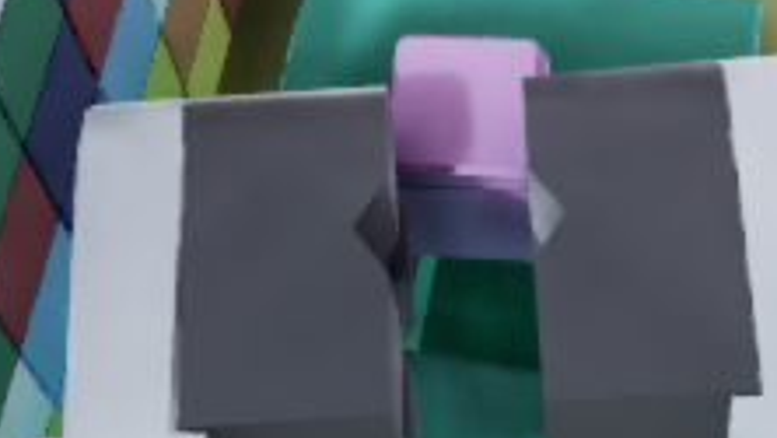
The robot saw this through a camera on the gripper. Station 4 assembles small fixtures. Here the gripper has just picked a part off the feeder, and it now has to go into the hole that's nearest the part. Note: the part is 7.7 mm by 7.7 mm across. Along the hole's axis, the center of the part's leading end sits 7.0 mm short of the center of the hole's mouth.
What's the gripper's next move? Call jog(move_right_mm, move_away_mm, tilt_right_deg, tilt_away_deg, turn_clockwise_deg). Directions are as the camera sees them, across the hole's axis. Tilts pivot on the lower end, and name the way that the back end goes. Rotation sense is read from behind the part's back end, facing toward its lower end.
jog(-0.1, -3.0, 0, -1, 7)
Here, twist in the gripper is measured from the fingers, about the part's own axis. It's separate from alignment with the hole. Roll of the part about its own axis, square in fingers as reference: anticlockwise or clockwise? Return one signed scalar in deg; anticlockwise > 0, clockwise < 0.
-7
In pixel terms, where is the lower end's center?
(477, 190)
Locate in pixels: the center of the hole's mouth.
(490, 288)
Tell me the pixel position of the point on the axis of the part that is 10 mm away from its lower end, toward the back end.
(466, 113)
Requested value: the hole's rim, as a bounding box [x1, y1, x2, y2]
[401, 204, 578, 375]
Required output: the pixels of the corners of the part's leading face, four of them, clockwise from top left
(411, 120), (553, 126), (545, 263), (399, 255)
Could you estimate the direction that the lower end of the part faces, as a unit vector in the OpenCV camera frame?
[0.08, 0.54, 0.84]
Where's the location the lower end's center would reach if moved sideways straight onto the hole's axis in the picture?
(483, 243)
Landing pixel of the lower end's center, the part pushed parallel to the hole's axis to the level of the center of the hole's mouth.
(484, 236)
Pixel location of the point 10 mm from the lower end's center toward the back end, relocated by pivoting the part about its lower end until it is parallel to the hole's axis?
(466, 116)
